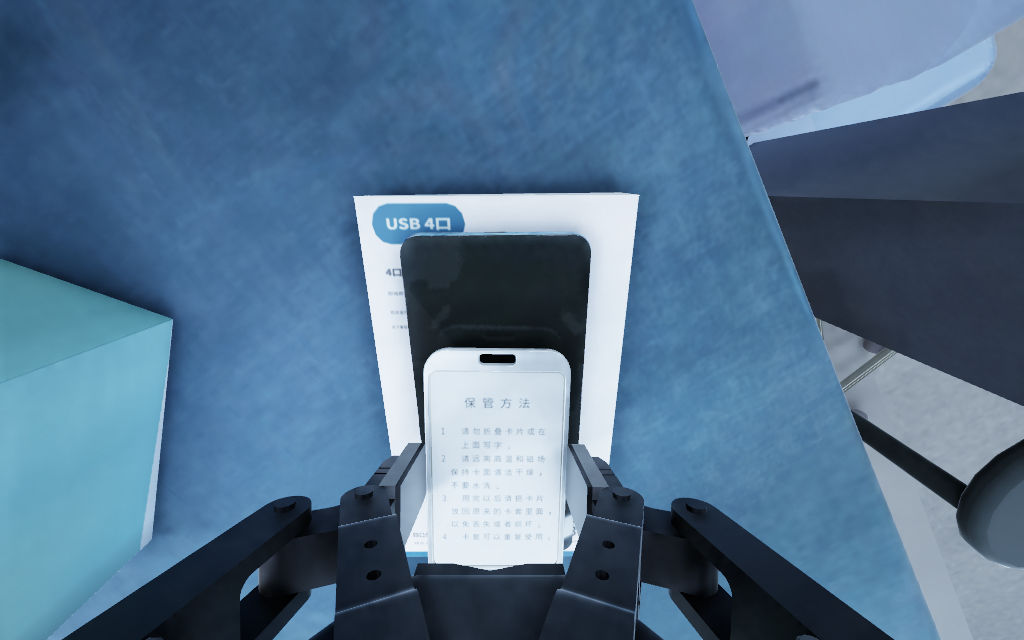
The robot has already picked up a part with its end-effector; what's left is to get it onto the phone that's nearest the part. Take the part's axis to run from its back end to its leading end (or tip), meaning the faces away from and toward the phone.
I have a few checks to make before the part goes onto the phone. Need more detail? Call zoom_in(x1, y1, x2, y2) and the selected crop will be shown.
zoom_in(140, 60, 720, 640)
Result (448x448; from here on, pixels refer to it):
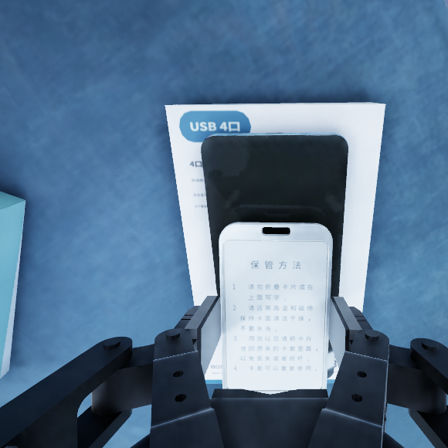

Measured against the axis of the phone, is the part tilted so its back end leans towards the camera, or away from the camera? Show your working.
If it were straight, the part would be seen about 41° from end-on
It's seen about 31° from end-on
Its back end leans 41 - 31 = 10° towards the camera, so its leading end points away from the camera
Final answer: towards

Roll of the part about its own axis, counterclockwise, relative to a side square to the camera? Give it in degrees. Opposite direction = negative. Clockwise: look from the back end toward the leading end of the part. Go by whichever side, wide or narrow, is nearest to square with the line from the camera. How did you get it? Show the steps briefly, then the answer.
Across its leading end, its midline runs from [221, 310] to [329, 311]
Square to the camera, that would run from [221, 308] to [328, 312]
So it's rolled about 2° counterclockwise
Final answer: +2

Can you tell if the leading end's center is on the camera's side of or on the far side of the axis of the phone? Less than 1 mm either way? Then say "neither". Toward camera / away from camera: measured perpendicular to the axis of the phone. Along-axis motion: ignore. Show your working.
Leading end at [275, 310], phone at [277, 278]
Gap along the axis ≈ 19.1 mm
Pushed straight on, it lands at [276, 287]
Its miss has a component of 8.9 px away from the camera
Scale that way ≈ 1.44 px/mm
Offset = 8.9 / 1.44 = 6.2 mm
Final answer: far side

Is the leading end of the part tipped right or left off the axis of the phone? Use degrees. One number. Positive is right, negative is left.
0

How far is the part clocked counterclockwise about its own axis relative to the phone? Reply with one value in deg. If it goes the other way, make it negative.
-1

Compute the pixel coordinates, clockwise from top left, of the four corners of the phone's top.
[198, 135], [350, 133], [333, 380], [226, 380]

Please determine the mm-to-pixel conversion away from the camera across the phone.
1.5

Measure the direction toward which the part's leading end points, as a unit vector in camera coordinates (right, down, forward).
[-0.02, -0.16, 0.99]

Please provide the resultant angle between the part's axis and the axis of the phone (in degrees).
11 deg
